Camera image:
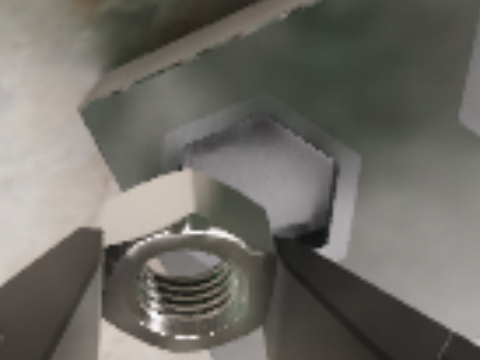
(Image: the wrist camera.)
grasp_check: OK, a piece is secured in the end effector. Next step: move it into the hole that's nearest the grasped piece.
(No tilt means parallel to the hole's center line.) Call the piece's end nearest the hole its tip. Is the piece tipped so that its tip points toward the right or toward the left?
Its tip points toward the left.

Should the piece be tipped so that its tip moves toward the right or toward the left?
Its tip should move toward the right.

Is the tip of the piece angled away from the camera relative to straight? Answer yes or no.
no

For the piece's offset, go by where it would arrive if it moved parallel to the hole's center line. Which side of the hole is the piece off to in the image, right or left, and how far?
Left, 11 mm

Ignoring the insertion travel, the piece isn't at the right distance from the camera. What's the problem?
It's too close to the camera.
